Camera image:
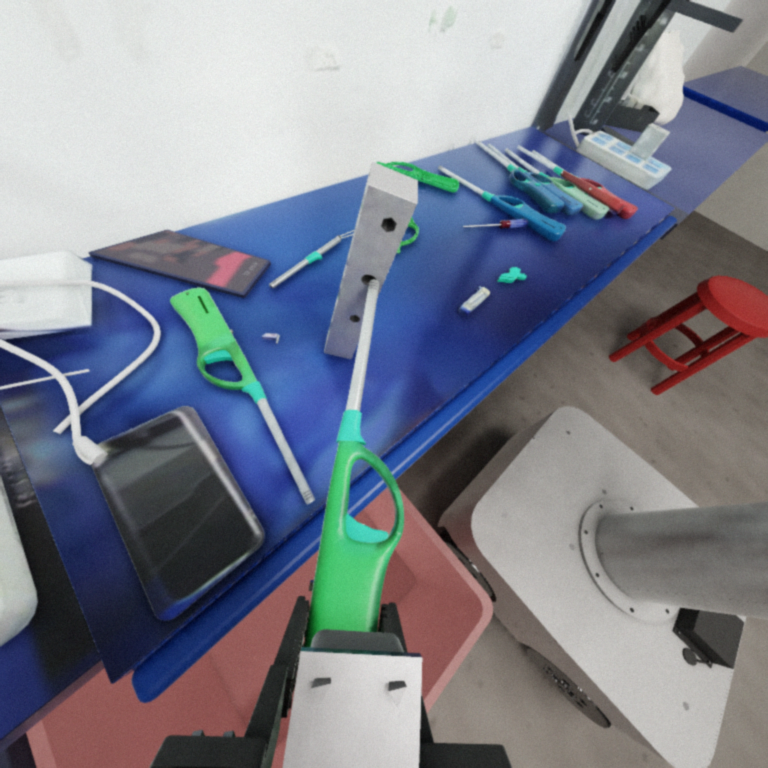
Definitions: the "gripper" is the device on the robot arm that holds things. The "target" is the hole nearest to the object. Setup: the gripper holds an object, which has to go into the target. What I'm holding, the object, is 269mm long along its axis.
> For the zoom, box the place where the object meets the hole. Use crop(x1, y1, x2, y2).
crop(310, 230, 410, 330)
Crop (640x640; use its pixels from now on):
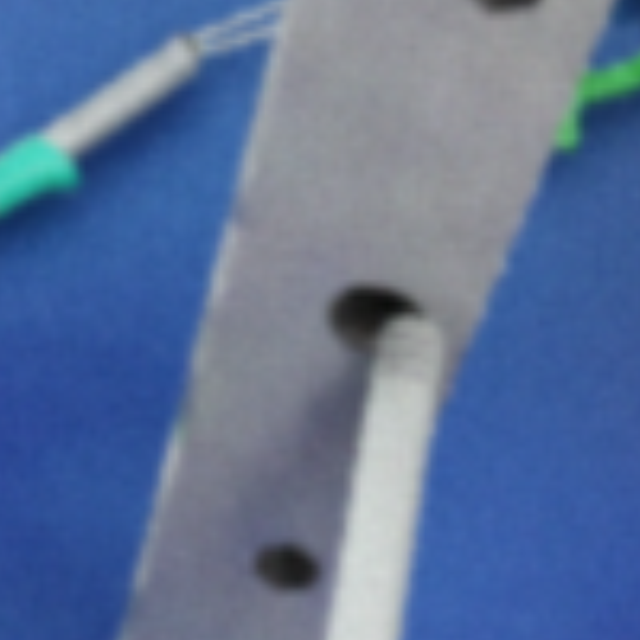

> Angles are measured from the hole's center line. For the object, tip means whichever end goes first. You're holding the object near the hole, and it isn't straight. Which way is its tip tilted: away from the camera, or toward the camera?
toward

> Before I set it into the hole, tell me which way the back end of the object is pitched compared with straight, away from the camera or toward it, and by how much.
Away from the camera by 5°

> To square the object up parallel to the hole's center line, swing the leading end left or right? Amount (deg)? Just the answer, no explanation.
0°

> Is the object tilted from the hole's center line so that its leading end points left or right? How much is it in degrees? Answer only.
0°

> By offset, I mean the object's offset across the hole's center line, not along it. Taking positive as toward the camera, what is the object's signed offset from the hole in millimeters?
+1.7 mm

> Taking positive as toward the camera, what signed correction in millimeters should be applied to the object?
-1.7 mm

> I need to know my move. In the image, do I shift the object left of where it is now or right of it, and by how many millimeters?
Left of it, 4.7 mm

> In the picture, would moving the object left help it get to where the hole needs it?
Yes

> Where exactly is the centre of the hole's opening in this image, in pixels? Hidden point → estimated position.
x=377, y=320

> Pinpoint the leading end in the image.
x=414, y=331

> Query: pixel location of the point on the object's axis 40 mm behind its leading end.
x=379, y=599

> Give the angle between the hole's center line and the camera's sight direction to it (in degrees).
41°

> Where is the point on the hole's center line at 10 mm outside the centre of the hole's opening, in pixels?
x=369, y=377

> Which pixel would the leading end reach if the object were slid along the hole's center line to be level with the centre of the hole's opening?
x=416, y=315
